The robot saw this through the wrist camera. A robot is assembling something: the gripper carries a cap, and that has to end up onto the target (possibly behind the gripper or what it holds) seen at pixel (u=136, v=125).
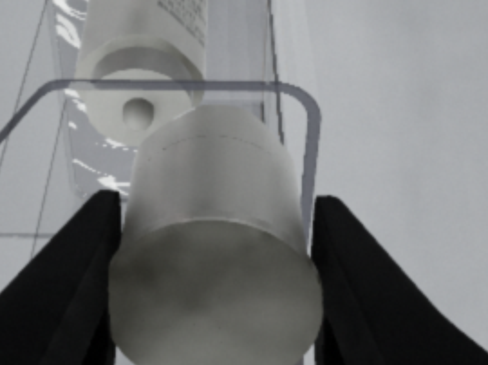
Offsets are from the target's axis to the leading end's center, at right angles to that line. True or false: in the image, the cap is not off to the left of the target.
True
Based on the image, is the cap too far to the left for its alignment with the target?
No
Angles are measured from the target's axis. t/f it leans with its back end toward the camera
true
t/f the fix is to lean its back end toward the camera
false
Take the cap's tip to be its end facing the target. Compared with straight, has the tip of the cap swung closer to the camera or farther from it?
farther
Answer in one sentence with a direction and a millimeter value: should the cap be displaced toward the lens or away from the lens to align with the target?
It should be displaced 11 mm away from the lens.
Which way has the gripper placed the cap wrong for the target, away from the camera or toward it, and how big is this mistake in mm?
Toward the camera, 11 mm.
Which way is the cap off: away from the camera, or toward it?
toward
